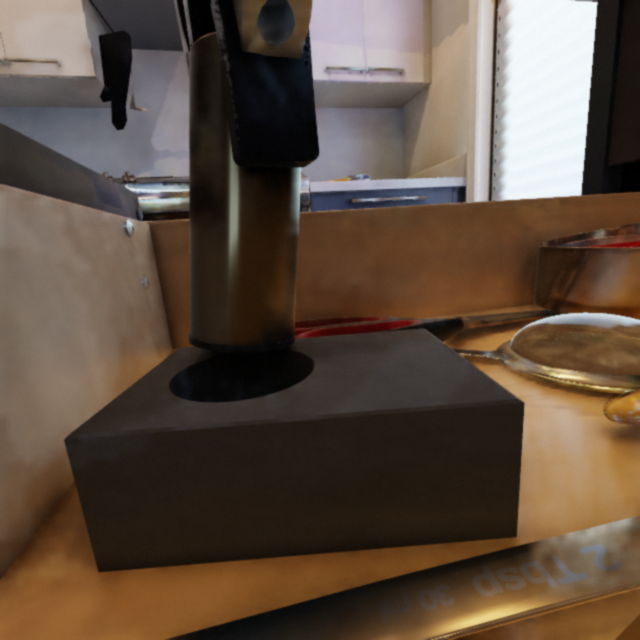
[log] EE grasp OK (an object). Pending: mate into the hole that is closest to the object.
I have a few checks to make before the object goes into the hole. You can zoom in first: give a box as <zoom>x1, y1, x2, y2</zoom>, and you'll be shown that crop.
<zoom>10, 40, 390, 420</zoom>
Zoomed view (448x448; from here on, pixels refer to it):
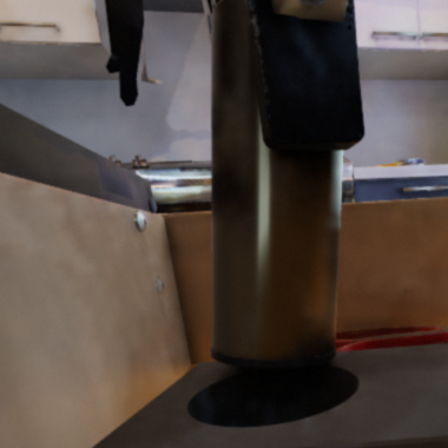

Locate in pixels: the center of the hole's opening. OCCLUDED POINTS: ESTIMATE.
(276, 389)

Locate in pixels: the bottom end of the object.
(275, 353)

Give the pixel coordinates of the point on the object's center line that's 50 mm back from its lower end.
(278, 161)

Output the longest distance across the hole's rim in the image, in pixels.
173 px

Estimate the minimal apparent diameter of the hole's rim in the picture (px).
57 px

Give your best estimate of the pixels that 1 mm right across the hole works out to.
4.4

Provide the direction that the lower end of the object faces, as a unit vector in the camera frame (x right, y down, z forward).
[-0.05, 0.99, 0.15]

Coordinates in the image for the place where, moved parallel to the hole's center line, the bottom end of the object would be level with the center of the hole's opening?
(277, 368)

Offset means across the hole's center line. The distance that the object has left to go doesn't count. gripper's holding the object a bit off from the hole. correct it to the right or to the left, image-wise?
to the left

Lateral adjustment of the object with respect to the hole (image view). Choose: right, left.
Left

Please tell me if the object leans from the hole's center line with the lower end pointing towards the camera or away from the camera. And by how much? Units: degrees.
Towards, 2°

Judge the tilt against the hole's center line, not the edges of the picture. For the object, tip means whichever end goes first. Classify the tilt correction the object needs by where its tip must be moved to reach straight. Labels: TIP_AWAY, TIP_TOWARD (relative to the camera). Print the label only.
TIP_AWAY

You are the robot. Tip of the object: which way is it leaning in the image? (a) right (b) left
b

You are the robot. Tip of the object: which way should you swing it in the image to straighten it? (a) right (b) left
a

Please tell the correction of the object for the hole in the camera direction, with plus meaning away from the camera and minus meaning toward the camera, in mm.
-17 mm
